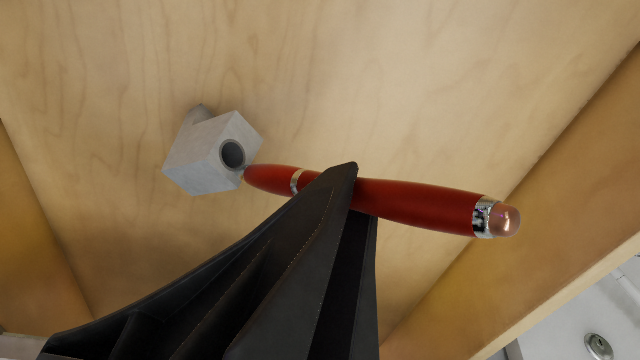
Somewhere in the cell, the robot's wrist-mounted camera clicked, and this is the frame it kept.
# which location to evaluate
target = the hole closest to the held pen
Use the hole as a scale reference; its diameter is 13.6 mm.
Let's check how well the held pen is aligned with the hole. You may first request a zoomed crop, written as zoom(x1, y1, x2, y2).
zoom(200, 120, 300, 220)
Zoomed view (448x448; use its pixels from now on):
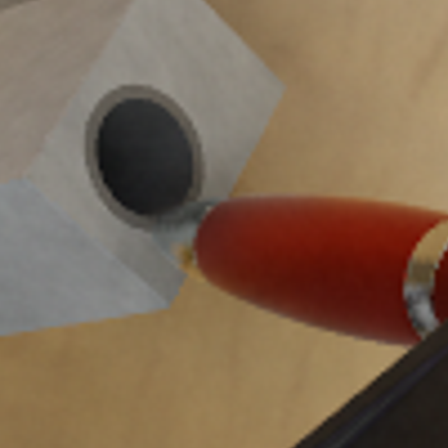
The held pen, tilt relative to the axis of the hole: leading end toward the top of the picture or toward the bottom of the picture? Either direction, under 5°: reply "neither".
up
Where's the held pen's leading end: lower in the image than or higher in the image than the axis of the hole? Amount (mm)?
8 mm lower
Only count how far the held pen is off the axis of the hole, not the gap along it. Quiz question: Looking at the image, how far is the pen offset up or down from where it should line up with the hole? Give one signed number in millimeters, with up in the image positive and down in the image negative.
-8 mm
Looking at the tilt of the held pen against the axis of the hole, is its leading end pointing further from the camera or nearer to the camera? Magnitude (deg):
13° further
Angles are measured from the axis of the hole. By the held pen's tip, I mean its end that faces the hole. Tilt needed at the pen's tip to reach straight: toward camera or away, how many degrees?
Toward, 13°
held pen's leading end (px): (165, 232)
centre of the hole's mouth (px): (146, 157)
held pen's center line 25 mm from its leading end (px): (288, 254)
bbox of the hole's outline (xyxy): [96, 98, 193, 217]
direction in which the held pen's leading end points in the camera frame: [-0.65, -0.11, 0.76]
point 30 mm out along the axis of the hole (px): (334, 111)
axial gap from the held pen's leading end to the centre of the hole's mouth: 2 mm
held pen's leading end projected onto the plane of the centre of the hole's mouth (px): (152, 234)
